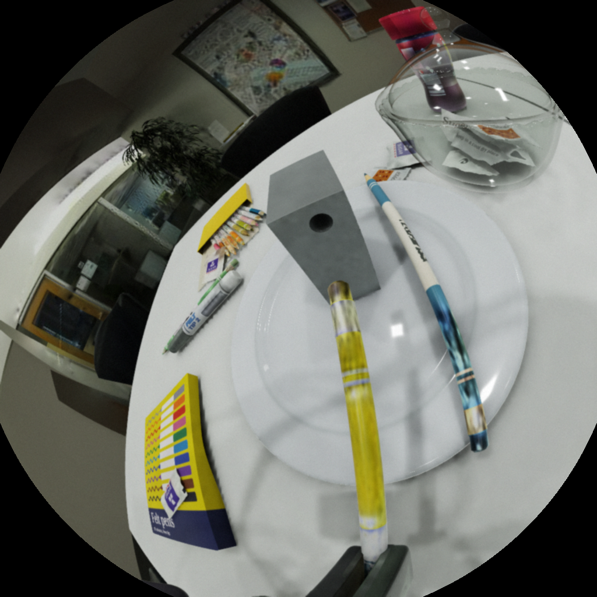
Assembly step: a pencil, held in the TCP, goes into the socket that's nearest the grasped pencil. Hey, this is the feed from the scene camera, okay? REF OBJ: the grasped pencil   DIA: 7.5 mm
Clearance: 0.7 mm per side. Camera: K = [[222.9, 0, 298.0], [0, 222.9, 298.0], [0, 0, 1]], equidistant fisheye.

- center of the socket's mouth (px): (321, 223)
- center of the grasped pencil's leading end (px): (337, 285)
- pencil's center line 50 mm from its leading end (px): (367, 454)
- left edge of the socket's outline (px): (309, 226)
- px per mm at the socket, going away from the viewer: 2.1
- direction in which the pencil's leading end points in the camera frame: [-0.10, -0.88, 0.47]
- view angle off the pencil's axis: 60.1 degrees
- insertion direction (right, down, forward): [-0.06, -0.82, 0.57]
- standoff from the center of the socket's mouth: 25 mm
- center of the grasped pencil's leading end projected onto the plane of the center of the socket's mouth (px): (326, 233)
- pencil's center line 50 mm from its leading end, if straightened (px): (365, 459)
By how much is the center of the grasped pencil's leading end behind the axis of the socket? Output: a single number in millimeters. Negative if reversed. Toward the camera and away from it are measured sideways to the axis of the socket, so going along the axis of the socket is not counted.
+5
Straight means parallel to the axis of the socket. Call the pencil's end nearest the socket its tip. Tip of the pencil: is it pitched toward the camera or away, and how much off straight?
Toward, 6.6°
